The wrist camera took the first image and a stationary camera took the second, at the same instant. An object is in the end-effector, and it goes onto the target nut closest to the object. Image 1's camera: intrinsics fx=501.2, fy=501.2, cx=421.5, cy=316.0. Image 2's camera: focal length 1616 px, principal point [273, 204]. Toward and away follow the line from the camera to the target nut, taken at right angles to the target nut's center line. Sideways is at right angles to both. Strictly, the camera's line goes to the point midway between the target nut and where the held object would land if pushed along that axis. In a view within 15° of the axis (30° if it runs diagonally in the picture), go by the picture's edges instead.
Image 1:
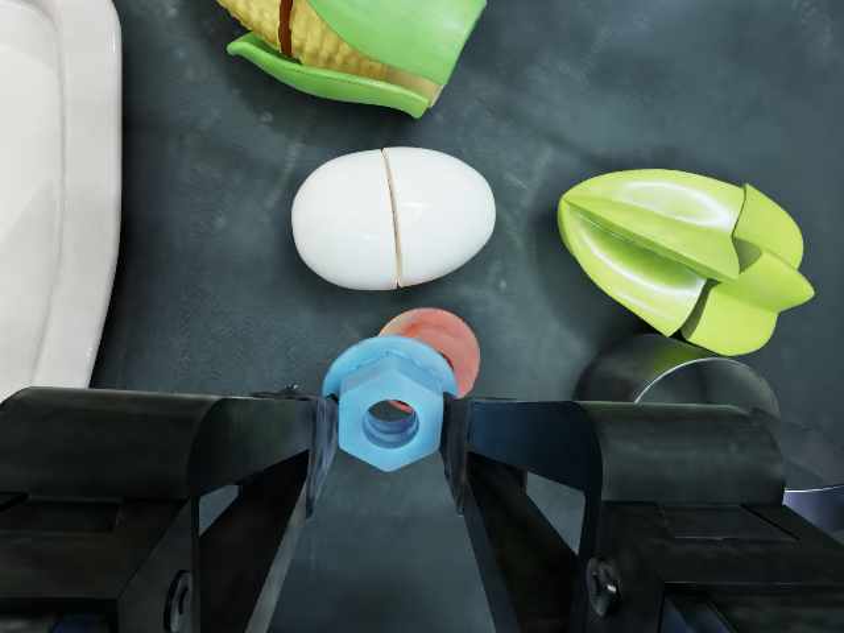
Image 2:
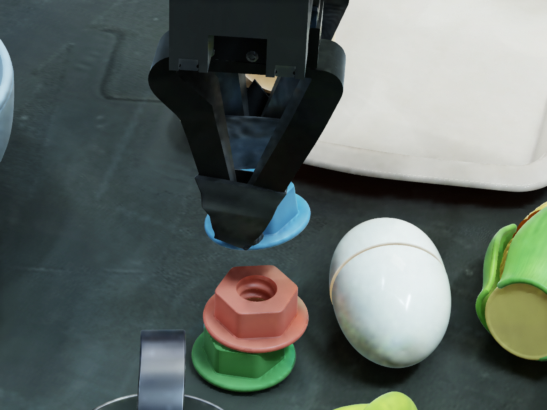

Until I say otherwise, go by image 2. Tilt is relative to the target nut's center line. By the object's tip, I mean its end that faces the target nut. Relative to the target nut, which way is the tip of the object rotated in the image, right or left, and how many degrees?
Right, 9.2 degrees
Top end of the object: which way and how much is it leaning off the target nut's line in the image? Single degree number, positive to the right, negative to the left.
-9.2°
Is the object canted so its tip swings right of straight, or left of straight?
Right
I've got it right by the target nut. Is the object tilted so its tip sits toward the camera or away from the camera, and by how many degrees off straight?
Tip toward the camera, 4.8°
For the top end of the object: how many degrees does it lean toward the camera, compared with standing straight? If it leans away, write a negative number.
-4.8°
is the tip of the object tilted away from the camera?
no
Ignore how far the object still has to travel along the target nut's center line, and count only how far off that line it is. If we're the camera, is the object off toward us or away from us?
away from us
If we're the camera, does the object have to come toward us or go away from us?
toward us
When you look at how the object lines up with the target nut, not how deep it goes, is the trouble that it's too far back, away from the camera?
Yes
